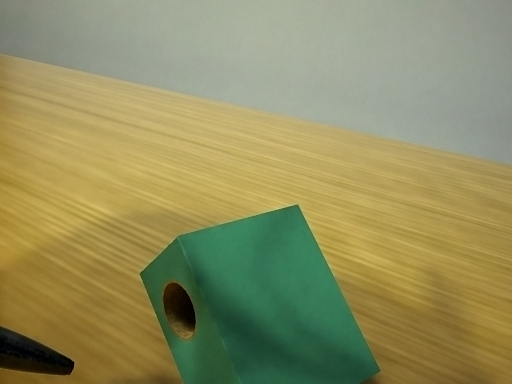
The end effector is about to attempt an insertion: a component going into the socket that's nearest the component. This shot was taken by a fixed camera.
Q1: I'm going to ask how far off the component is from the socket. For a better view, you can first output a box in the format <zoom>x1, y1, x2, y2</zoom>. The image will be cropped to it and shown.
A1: <zoom>0, 74, 310, 384</zoom>
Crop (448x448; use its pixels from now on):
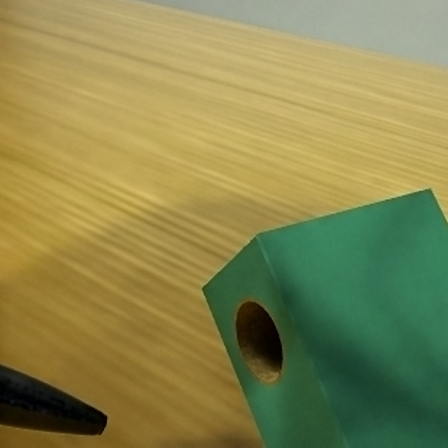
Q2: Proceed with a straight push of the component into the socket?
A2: Not yet. Tilt the component's tail end 36.1° down in the image, pivoting on its leading end. Move the component 4.7 mm up in the image. Then guide it straight in.
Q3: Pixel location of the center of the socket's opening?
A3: (258, 341)
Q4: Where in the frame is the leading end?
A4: (105, 426)
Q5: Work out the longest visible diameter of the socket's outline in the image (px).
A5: 83 px
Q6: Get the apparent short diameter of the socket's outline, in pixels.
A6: 41 px
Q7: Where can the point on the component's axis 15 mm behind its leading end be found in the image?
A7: (17, 400)
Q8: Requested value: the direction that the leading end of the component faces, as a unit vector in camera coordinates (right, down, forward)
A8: [0.82, 0.40, 0.40]
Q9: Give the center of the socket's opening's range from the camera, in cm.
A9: 17.1 cm
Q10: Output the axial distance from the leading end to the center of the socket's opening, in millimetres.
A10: 33.0 mm
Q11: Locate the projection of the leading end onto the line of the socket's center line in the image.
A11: (96, 399)
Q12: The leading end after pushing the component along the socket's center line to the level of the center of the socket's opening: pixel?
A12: (268, 364)
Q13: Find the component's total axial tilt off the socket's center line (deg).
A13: 36.2°
